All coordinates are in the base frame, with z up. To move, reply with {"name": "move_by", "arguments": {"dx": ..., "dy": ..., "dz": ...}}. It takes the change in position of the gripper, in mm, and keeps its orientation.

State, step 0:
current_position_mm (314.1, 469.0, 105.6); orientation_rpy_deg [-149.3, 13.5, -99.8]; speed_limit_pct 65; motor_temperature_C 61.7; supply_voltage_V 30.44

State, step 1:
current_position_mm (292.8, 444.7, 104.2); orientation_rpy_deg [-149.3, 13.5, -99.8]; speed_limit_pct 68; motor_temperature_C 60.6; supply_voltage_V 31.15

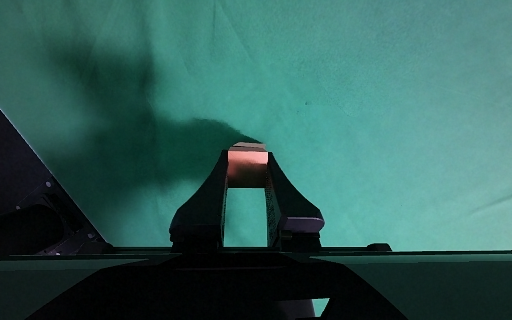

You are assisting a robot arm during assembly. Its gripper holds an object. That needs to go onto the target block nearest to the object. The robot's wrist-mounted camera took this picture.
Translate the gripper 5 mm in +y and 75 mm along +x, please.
{"name": "move_by", "arguments": {"dx": 75.0, "dy": 5.0, "dz": 0.0}}
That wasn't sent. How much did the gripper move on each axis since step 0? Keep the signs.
(-21.3, -24.3, -1.4)
